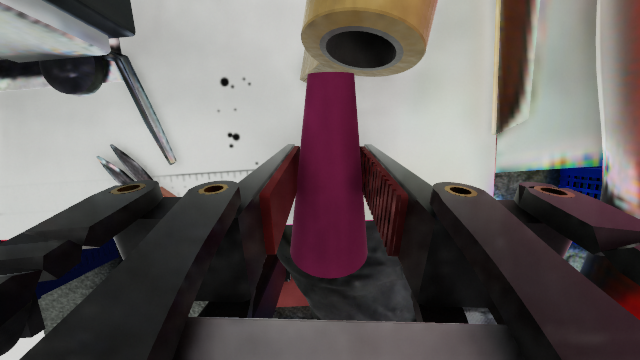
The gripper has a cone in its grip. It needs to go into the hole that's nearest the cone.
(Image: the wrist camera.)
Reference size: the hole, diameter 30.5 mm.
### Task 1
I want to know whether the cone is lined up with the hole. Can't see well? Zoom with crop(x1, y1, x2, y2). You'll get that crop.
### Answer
crop(170, 0, 460, 290)
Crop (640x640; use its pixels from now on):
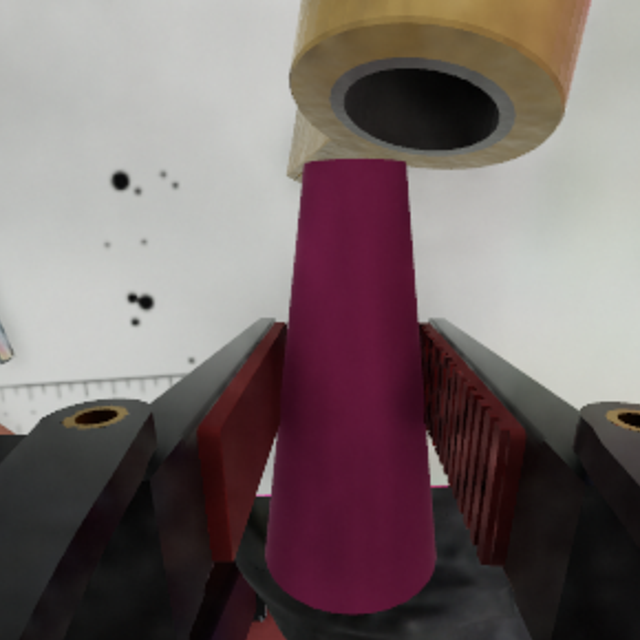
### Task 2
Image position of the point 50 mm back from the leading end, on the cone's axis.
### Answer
[353, 385]
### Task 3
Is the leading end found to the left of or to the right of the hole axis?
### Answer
Left
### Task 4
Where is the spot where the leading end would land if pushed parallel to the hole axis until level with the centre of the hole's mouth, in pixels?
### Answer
[363, 115]
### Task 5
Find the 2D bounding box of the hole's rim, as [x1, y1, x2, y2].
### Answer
[344, 68, 499, 150]
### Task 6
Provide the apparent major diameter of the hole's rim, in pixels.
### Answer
156 px
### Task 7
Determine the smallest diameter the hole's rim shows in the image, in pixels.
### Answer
81 px
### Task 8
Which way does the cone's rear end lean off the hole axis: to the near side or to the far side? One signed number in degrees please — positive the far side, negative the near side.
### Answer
16
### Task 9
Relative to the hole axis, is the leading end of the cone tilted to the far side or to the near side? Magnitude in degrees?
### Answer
Near side, 16 degrees
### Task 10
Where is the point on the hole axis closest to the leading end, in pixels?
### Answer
[409, 166]
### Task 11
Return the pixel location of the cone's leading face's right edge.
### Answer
[407, 162]
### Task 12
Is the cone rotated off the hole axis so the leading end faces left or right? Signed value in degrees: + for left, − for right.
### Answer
10
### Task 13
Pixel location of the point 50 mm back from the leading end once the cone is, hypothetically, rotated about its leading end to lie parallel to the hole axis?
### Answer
[312, 395]
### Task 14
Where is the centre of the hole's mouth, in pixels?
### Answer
[419, 116]
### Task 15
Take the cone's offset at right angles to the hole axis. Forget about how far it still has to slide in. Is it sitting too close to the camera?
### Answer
No
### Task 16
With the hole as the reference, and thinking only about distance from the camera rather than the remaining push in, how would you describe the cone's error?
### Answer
Further from the camera than the target
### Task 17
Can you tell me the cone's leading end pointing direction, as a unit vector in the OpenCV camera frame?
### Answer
[-0.01, -0.92, -0.39]
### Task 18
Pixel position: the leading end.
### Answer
[354, 163]
